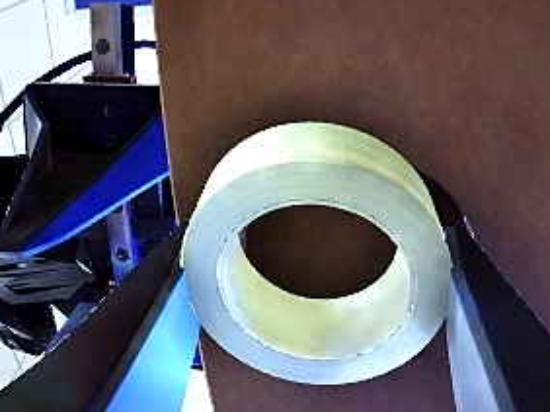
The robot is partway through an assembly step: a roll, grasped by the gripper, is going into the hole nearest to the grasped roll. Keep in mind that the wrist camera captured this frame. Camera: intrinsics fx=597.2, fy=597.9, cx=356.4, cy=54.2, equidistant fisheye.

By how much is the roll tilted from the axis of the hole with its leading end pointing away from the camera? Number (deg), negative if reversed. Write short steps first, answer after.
If it were straight, the roll would be seen about 20° from end-on
It's seen about 30° from end-on
Its rear end leans 30 - 20 = 10° away from the camera, so its leading end points towards the camera
Final answer: -10
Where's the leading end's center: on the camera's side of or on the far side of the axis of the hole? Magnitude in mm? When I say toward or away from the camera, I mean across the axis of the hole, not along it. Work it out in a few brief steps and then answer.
Leading end at (318, 233), hole at (357, 270)
Gap along the axis ≈ 4.4 mm
Pushed straight in, it lands at (319, 226)
Its miss has a component of 42.1 px towards the camera
Scale that way ≈ 4.63 px/mm
Offset = 42.1 / 4.63 = 9.1 mm
Final answer: 9.1 mm to the camera's side
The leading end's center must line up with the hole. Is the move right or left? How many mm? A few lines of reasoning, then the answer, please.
Leading end at (318, 233), hole at (357, 270)
Gap along the axis ≈ 4.4 mm
Pushed straight in, it lands at (319, 226)
Its miss has a component of 41.2 px left
Scale that way ≈ 5.06 px/mm
Offset = 41.2 / 5.06 = 8.1 mm
Final answer: 8.1 mm right
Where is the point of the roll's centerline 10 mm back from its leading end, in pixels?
(315, 262)
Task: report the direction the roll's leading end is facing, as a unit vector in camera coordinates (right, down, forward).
[-0.02, -0.23, 0.97]
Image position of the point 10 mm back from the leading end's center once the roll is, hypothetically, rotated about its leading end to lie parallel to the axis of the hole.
(314, 253)
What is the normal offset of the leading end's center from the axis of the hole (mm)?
12.2
